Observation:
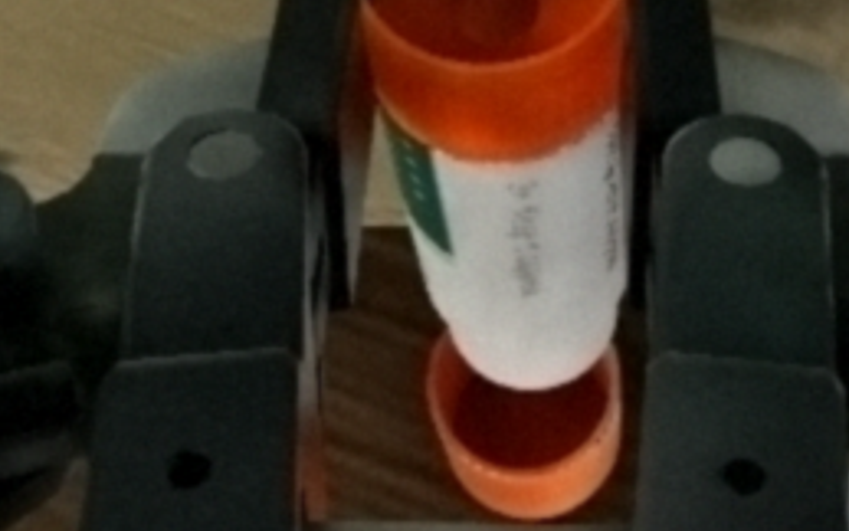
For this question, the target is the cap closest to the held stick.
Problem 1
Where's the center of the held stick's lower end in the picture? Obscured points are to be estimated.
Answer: [531, 303]

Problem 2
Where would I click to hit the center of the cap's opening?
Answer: [523, 378]

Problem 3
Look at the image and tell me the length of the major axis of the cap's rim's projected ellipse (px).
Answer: 178 px

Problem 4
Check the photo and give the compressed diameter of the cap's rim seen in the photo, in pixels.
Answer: 172 px

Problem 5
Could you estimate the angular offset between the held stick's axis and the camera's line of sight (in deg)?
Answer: 18°

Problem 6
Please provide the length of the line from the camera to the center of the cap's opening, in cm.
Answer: 24.1 cm

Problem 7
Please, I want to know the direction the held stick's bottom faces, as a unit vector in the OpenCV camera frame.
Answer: [0.05, 0.55, 0.83]

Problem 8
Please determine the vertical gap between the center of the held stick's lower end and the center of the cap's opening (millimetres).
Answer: 5.1 mm

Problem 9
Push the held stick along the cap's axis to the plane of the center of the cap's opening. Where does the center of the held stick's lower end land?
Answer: [533, 315]

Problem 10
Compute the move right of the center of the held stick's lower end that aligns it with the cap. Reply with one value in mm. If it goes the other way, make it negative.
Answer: -2.9

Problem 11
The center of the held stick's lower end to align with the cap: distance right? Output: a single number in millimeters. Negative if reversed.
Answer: -2.9

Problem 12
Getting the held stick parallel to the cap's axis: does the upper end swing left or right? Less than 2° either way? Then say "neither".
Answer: neither

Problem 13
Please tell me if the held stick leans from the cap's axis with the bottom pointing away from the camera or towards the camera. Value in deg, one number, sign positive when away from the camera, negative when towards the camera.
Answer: 1

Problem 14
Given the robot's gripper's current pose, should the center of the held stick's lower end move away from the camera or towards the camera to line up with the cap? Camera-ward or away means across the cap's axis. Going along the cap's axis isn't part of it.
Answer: towards

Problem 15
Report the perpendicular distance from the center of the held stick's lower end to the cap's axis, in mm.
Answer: 8.8 mm
